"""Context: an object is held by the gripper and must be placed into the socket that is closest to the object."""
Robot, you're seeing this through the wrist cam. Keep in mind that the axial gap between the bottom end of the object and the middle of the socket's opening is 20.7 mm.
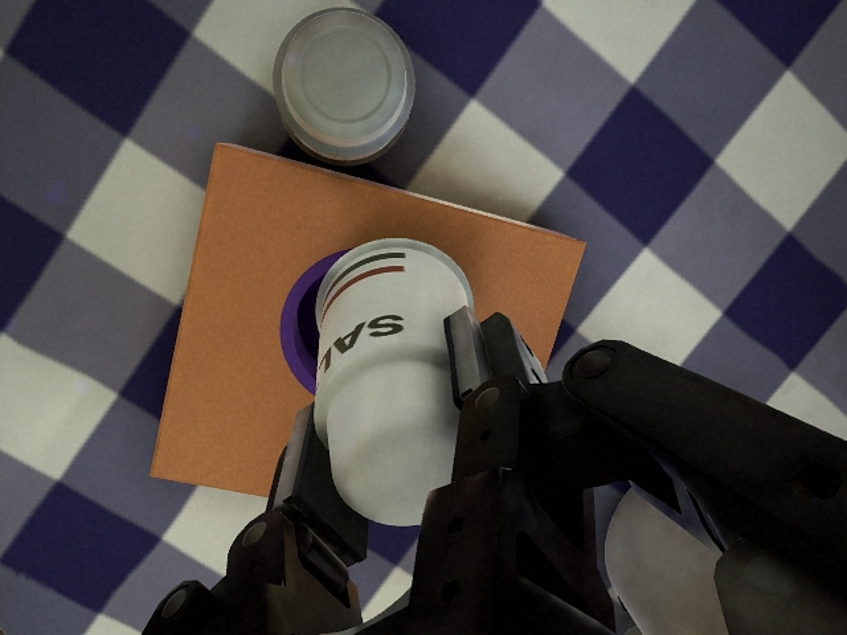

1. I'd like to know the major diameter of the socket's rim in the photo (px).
144

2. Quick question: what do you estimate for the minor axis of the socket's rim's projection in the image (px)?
138

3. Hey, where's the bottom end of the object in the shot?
(395, 309)

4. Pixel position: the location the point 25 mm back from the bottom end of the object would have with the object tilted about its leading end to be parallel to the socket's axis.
(402, 331)

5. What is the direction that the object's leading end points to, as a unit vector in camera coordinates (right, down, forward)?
[-0.07, -0.49, 0.87]

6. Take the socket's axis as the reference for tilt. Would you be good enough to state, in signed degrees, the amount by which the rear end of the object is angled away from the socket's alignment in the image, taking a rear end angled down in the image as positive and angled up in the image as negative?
+15.0°

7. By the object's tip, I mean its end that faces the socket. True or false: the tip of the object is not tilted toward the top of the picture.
False

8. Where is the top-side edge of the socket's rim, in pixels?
(364, 260)

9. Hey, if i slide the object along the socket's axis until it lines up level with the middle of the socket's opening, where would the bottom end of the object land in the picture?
(390, 294)

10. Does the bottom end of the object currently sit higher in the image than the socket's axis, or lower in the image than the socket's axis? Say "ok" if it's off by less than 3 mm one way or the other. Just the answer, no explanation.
Higher

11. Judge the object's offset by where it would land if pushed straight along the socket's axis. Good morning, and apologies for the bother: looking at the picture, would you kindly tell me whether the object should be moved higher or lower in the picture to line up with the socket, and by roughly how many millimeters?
Lower, by 12.2 mm

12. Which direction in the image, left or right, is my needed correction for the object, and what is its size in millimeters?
Left, 7.9 mm

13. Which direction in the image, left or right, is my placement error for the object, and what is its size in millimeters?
Right, 7.9 mm
